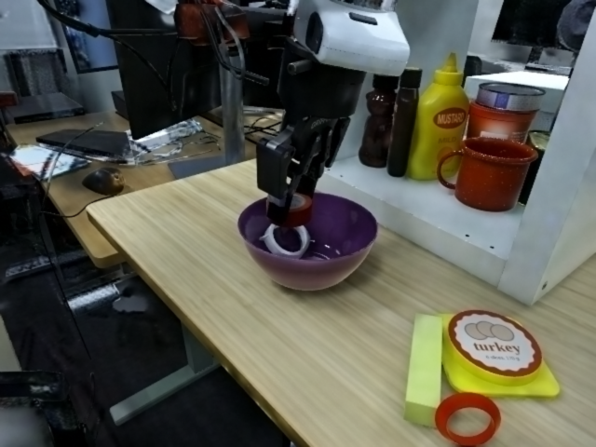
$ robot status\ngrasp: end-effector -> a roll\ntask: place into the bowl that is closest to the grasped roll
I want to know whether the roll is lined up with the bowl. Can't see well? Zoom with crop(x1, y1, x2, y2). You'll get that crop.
crop(120, 90, 470, 440)
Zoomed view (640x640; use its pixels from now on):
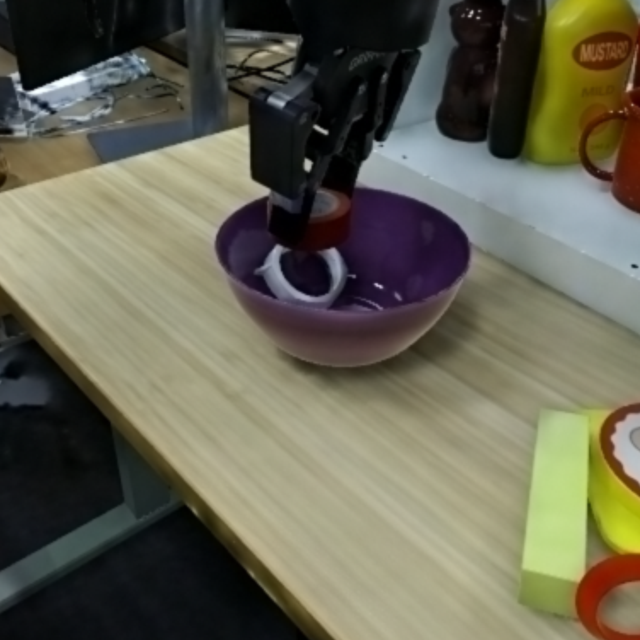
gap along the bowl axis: 2 mm
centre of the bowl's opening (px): (343, 239)
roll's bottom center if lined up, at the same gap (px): (343, 236)
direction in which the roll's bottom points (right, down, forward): [-0.01, 0.87, 0.50]
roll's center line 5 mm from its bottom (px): (309, 223)
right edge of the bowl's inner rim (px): (468, 243)
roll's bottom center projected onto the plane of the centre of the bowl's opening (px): (309, 233)
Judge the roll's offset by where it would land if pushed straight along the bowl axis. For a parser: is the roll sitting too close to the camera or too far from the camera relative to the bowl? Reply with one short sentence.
It is too far from the camera.
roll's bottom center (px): (309, 230)
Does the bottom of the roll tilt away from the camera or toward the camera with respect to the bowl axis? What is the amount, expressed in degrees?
1° away
